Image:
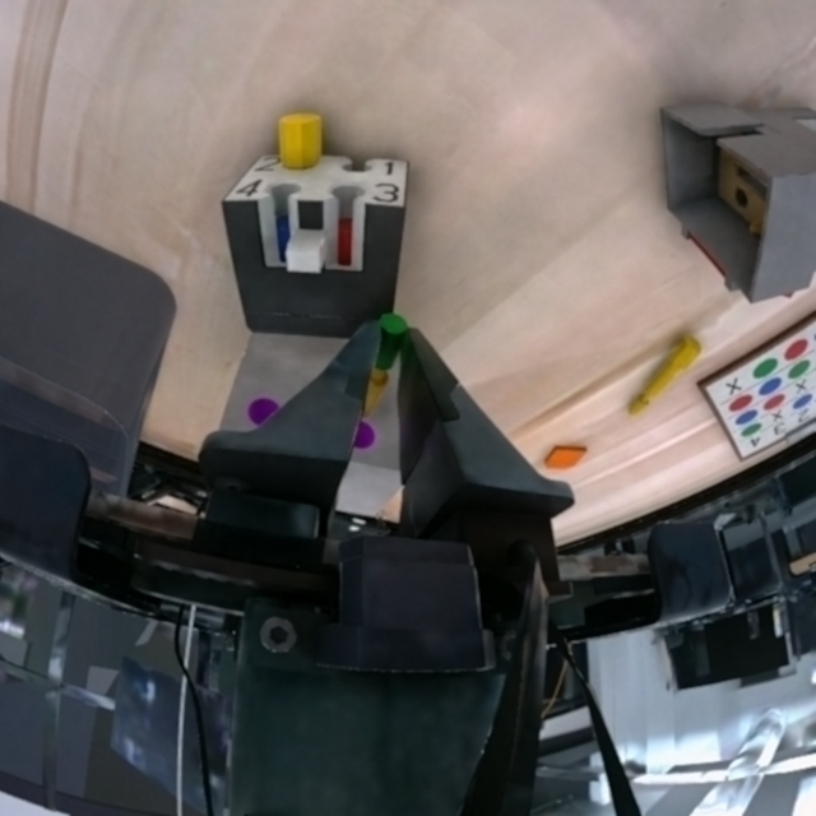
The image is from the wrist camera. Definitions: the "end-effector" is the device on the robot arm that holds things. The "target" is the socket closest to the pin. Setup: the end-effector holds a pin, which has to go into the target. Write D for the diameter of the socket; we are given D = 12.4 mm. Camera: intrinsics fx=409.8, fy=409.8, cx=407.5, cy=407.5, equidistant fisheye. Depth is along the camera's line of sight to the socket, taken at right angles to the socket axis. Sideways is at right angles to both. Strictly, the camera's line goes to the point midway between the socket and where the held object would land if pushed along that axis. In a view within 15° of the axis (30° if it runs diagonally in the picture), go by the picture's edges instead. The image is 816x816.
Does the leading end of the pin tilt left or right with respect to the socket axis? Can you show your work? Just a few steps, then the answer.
Leading end at (364, 415)
50 mm back along its center line: (390, 334)
If it were straight, that would be at (406, 340)
The difference has a component of 16.6 px left
At about 2.94 px/mm, that's 16.6 / 2.94 = 5.6 mm
Its tail end leans asin(5.6 / 50) = 6° that way, so its leading end points right
So: Right
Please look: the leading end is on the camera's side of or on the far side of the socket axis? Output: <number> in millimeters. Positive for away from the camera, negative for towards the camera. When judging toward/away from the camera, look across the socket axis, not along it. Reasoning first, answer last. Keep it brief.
Leading end at (364, 415), socket at (359, 434)
Gap along the axis ≈ 0.8 mm
Pushed straight in, it lands at (364, 416)
Its miss has a component of 17.6 px away from the camera
Scale that way ≈ 1.92 px/mm
Offset = 17.6 / 1.92 = 9.2 mm
So: 9.2
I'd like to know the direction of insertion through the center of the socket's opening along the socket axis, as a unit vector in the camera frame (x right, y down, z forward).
[-0.36, 0.53, 0.77]
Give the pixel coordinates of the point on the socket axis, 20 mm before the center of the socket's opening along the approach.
(373, 409)
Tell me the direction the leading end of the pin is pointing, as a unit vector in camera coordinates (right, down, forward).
[-0.25, 0.56, 0.79]
